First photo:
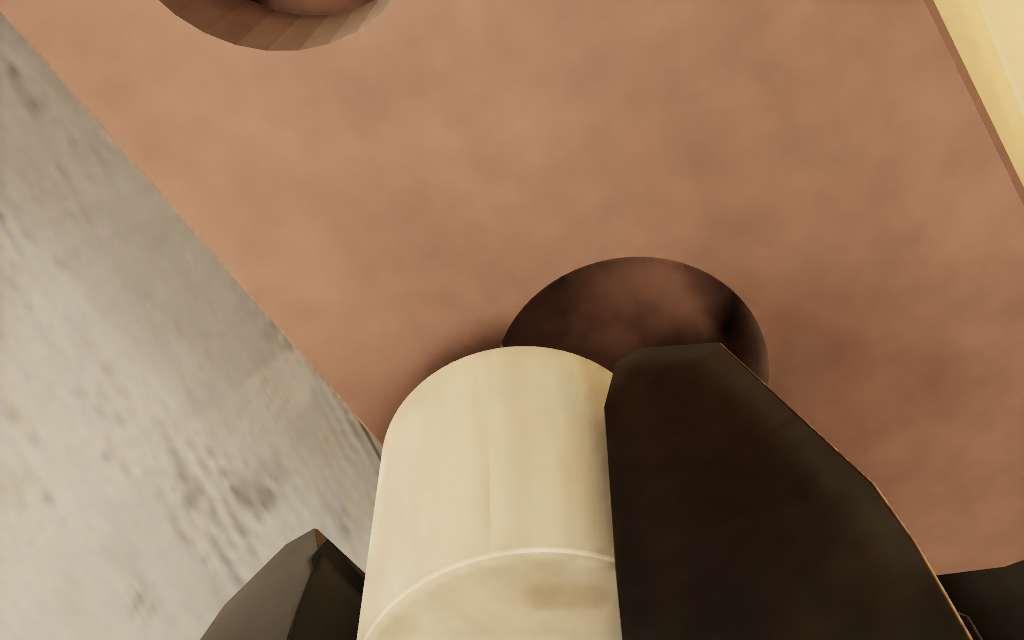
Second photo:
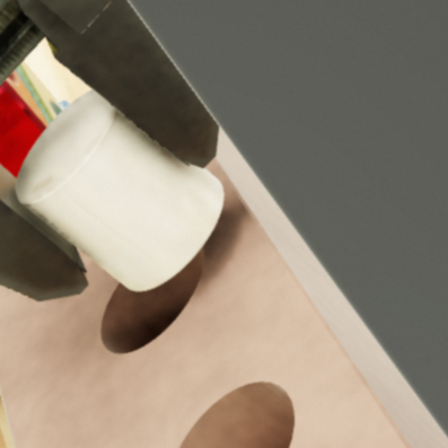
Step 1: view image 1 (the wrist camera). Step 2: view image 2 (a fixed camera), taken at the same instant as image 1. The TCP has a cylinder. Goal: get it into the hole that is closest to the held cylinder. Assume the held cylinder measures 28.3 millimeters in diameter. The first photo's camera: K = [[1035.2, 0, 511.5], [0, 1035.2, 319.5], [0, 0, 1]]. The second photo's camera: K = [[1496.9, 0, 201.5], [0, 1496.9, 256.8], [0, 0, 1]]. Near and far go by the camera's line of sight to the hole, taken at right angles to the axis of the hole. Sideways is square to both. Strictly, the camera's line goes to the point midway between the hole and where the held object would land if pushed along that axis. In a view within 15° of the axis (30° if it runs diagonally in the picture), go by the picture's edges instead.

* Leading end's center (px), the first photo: (520, 464)
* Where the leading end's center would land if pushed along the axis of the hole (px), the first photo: (519, 426)
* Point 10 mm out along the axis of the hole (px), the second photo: (117, 266)
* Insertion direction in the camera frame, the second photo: [0.67, 0.56, 0.48]
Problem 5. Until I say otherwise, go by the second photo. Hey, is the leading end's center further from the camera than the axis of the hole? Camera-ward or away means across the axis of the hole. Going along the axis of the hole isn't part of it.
No
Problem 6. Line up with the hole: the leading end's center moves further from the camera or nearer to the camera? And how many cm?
0.5 cm further
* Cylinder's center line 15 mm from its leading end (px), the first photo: (527, 562)
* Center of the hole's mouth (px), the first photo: (630, 383)
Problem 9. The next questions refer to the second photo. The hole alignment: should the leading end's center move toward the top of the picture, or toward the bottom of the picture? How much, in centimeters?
1.2 cm down
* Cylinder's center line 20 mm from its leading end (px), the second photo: (102, 175)
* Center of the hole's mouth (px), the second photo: (151, 293)
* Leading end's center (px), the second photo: (173, 234)
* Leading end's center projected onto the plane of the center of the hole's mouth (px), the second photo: (197, 254)
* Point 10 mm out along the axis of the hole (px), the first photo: (641, 434)
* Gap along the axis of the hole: 0.7 cm
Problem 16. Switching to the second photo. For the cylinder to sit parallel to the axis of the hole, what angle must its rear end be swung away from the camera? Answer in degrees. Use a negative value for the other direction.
-2
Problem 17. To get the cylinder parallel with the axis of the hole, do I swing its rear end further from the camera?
No
